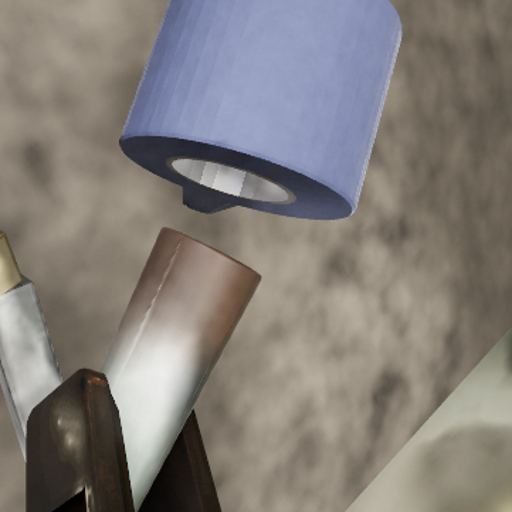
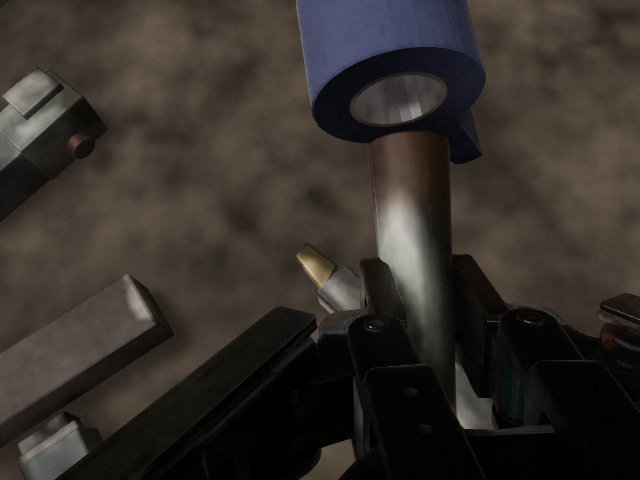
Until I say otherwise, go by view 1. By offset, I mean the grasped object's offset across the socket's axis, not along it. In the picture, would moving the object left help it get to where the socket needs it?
Yes
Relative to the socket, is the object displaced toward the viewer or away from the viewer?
Toward the viewer
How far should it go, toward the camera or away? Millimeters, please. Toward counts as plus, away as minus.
-1.3 mm
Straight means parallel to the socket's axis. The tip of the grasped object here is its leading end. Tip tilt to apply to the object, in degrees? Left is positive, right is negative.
+8.6°
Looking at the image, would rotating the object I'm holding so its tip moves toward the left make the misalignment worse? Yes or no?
No
